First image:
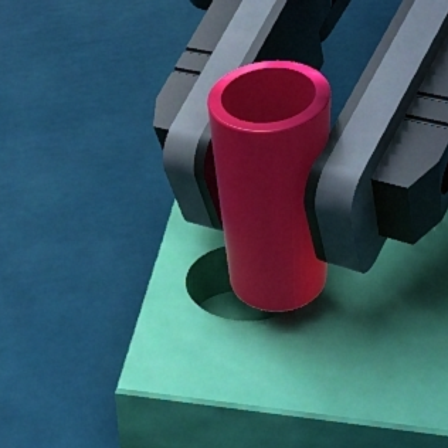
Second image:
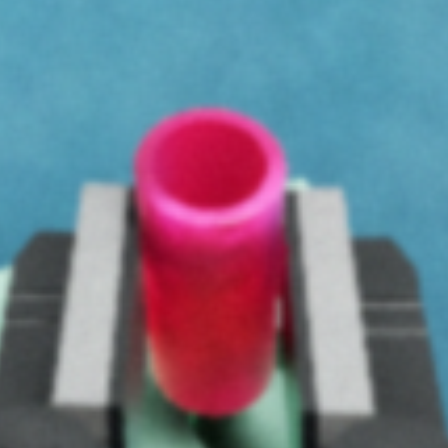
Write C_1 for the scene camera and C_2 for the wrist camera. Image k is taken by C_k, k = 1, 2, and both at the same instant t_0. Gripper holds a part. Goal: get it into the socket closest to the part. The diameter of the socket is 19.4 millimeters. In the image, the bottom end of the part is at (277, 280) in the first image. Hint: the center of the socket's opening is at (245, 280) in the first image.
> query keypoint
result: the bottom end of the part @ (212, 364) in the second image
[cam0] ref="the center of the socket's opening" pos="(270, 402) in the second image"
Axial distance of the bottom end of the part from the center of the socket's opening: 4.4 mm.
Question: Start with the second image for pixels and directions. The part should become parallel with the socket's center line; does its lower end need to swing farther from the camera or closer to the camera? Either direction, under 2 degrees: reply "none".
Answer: farther
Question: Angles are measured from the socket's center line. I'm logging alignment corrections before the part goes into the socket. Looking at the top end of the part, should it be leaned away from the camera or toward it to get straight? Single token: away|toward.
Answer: toward
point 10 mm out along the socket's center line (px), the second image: (269, 359)
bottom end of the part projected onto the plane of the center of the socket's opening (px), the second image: (214, 383)
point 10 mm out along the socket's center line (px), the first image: (246, 232)
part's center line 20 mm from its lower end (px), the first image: (272, 183)
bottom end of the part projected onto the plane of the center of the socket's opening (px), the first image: (277, 301)
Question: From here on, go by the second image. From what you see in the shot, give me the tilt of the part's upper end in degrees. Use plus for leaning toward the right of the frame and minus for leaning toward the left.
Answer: 2°
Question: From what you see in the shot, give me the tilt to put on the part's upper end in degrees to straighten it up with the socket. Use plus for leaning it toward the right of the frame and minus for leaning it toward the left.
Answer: -2°
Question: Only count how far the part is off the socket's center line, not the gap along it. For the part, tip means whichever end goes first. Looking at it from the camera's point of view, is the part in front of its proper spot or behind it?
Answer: behind
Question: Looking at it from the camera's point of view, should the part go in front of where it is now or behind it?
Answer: front
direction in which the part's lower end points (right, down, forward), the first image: [0.23, 0.69, 0.69]
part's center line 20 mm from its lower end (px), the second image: (211, 256)
